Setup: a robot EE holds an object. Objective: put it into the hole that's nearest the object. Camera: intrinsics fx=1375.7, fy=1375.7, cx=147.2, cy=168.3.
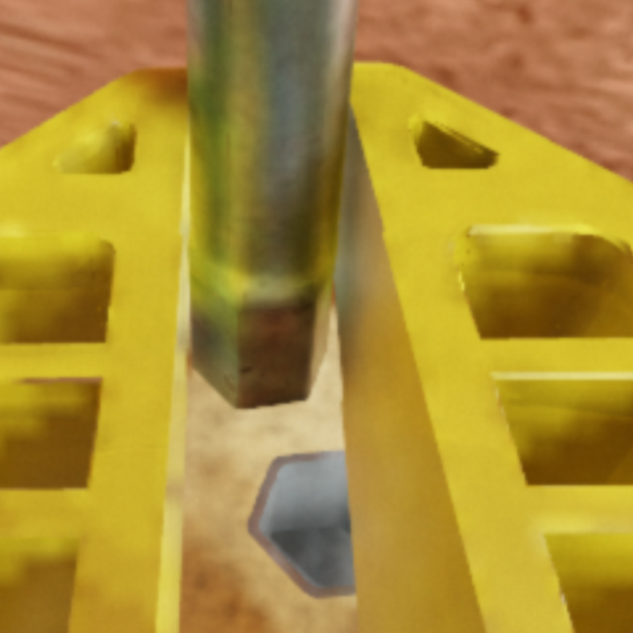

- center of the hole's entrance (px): (337, 520)
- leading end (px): (259, 357)
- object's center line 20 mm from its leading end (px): (264, 205)
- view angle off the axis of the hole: 32°
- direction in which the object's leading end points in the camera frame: [0.04, 0.69, 0.72]
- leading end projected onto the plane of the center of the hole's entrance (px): (233, 513)
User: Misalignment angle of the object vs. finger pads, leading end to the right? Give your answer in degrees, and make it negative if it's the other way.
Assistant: 0
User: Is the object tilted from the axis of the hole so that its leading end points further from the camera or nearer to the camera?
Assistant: further
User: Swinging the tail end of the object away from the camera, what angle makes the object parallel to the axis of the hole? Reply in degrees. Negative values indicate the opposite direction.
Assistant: +2
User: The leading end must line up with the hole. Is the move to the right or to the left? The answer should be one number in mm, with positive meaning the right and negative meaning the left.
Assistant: +10.4
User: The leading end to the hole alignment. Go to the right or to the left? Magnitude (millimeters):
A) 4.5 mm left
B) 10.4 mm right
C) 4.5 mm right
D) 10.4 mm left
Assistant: B
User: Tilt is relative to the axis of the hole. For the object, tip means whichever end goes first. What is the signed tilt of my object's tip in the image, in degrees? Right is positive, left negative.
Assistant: 4°
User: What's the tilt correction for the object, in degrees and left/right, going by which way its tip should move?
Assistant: 4° left
